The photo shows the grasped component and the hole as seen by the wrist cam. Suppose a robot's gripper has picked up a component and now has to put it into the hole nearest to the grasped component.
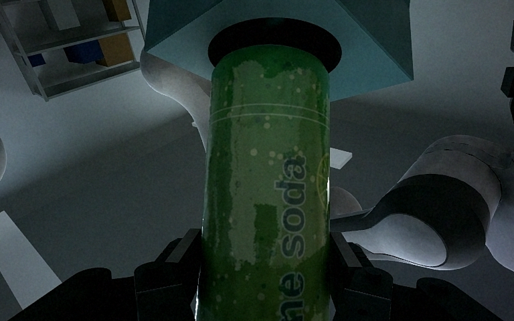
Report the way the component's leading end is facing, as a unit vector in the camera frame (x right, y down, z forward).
[0.04, -0.98, 0.18]
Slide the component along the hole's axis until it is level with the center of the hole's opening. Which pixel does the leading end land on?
(270, 67)
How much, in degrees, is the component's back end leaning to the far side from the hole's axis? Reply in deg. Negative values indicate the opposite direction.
1.2
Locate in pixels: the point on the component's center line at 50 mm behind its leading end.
(267, 170)
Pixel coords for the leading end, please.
(270, 69)
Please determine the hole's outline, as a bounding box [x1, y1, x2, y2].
[208, 17, 341, 87]
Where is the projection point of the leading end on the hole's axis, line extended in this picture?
(273, 61)
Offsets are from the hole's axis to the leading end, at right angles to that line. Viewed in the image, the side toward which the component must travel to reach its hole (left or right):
Right
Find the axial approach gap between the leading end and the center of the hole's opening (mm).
1.1 mm
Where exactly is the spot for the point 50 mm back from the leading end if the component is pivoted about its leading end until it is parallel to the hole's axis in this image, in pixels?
(267, 170)
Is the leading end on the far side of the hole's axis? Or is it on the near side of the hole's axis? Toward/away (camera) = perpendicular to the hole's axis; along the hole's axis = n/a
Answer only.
Far side
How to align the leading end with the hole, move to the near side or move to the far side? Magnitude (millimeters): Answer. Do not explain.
Near side, 7.5 mm
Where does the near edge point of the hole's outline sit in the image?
(275, 17)
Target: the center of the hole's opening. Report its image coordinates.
(273, 59)
